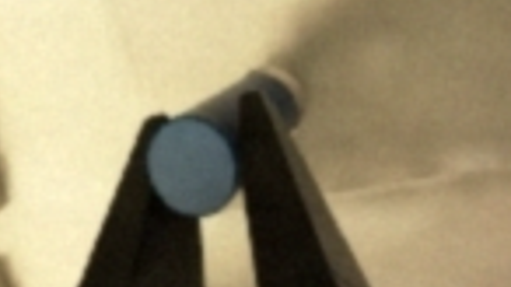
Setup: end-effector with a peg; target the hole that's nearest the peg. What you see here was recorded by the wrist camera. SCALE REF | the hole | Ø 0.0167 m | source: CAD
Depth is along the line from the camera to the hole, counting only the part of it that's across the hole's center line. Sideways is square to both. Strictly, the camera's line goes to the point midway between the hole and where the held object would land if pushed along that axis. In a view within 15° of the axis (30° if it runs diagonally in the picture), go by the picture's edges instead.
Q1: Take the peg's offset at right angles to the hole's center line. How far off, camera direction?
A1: 1.6 mm too close to the camera.

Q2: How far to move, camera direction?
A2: 1.6 mm away from the camera.

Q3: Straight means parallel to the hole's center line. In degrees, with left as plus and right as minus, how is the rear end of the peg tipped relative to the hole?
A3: +6°

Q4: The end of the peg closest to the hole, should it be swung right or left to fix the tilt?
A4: It should be swung left.

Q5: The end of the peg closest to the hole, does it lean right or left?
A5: It leans right.

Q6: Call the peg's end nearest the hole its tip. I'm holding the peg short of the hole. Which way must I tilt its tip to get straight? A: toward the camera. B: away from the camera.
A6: A

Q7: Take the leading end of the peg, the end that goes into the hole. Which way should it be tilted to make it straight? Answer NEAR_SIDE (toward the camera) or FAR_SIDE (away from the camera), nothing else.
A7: NEAR_SIDE

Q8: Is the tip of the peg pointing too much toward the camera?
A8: No
